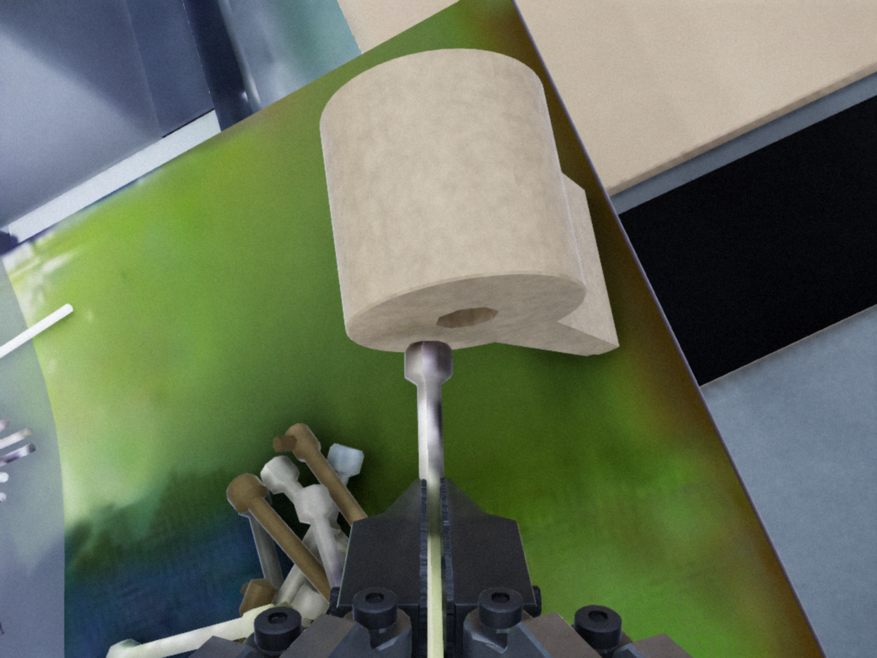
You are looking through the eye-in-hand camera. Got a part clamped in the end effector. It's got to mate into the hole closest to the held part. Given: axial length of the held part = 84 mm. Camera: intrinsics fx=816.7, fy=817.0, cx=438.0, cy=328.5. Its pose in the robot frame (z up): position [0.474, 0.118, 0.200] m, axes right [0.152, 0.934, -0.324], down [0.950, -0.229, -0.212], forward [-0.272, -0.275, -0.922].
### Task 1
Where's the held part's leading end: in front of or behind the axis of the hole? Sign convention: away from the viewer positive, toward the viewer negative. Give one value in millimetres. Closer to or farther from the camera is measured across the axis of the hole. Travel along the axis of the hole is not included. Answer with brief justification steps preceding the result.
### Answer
Leading end at [427, 345], hole at [466, 318]
Gap along the axis ≈ 5.6 mm
Pushed straight in, it lands at [424, 321]
Its miss has a component of 3.1 px toward the viewer
Scale that way ≈ 1.23 px/mm
Offset = 3.1 / 1.23 = 2.5 mm
Answer: -2.5

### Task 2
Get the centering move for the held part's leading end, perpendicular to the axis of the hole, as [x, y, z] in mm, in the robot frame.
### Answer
[0.0, 8.7, -5.1]

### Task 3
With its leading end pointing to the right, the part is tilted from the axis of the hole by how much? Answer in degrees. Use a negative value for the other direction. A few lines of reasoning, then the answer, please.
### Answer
Leading end at [427, 345]
50 mm back along its center line: [434, 577]
If it were straight, that would be at [463, 574]
The difference has a component of 28.7 px to the left
At about 4.78 px/mm, that's 28.7 / 4.78 = 6.0 mm
Its rear end leans asin(6.0 / 50) = 7° that way, so its leading end points to the right
Answer: 7

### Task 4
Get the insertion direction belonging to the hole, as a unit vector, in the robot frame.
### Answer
[-1.00, 0.00, 0.00]

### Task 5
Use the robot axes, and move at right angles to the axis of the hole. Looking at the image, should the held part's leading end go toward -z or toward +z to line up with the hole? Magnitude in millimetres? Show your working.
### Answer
Move to the right ≈ 9.8 mm, along [0.00, 0.96, -0.28]
Move away from the viewer ≈ 2.5 mm, along [0.00, -0.28, -0.96]
z: 9.8 × -0.28 + 2.5 × -0.96 = -5.1 mm
Answer: 5.1 mm -z

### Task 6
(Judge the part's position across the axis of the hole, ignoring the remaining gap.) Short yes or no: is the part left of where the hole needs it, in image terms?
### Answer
Yes

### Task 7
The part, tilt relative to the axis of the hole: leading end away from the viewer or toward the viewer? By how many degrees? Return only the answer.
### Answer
0°

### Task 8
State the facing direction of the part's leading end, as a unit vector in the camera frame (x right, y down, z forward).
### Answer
[-0.03, -0.96, 0.27]

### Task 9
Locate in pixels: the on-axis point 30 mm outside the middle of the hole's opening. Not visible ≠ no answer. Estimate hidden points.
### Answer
[489, 447]

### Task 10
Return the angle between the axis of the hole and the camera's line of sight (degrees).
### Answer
74

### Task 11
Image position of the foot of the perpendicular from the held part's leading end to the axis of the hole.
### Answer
[470, 341]
